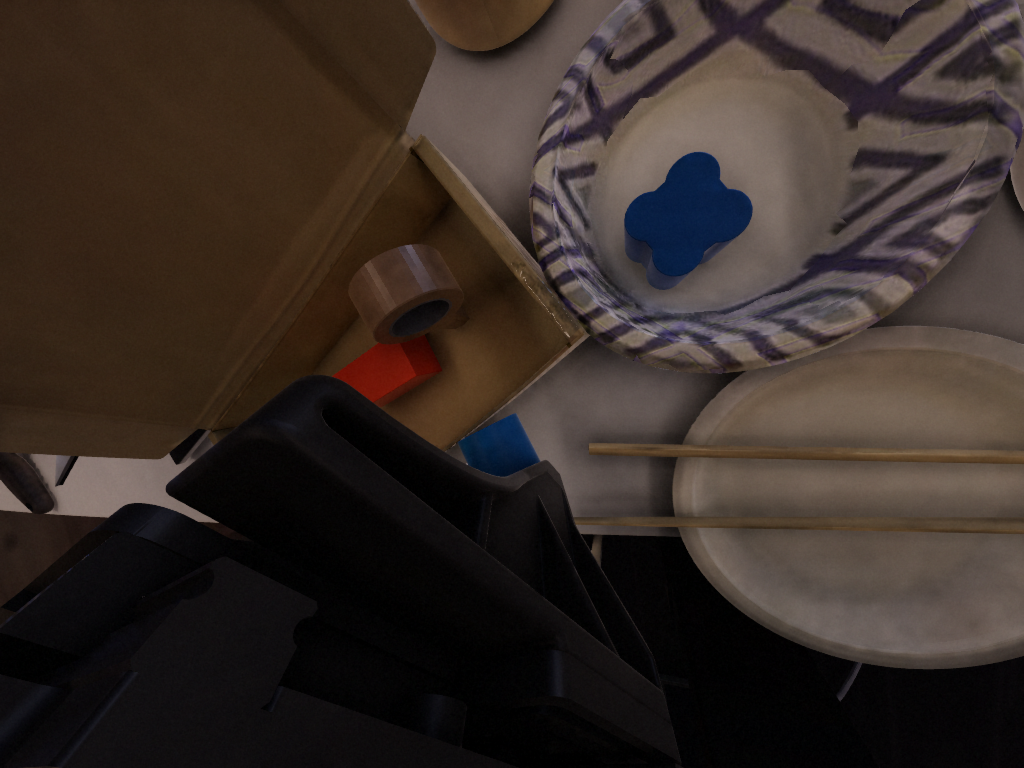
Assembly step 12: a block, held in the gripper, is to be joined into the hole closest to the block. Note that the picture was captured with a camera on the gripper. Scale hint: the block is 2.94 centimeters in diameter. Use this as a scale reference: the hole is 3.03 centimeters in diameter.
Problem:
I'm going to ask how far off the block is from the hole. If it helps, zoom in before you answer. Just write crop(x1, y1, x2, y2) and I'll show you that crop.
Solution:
crop(340, 200, 630, 490)
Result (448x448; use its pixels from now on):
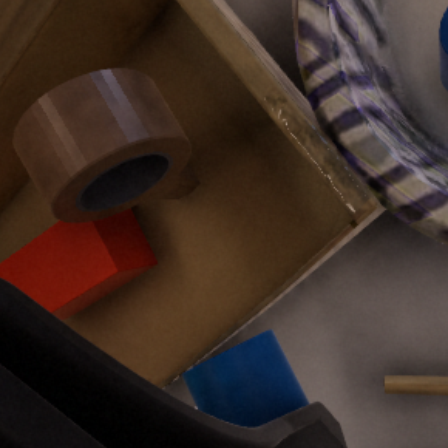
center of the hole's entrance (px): (126, 183)
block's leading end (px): (227, 350)
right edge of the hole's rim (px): (168, 161)
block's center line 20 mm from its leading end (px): (257, 413)
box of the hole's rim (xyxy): [80, 154, 168, 209]
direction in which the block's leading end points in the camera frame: [-0.45, -0.89, 0.10]
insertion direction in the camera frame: [-0.51, -0.86, 0.04]
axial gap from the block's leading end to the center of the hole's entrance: 0.0615 m
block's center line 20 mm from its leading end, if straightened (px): (261, 410)
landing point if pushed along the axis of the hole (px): (123, 172)

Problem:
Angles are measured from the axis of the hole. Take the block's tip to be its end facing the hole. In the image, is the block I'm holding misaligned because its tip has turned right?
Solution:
Yes

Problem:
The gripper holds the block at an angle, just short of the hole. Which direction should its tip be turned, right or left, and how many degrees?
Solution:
Left, 4 degrees

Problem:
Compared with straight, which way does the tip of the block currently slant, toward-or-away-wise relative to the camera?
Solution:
Away from the camera

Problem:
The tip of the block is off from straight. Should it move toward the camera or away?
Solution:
toward

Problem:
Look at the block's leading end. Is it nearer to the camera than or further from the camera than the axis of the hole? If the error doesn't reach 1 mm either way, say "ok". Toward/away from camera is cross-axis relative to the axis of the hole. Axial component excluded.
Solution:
nearer
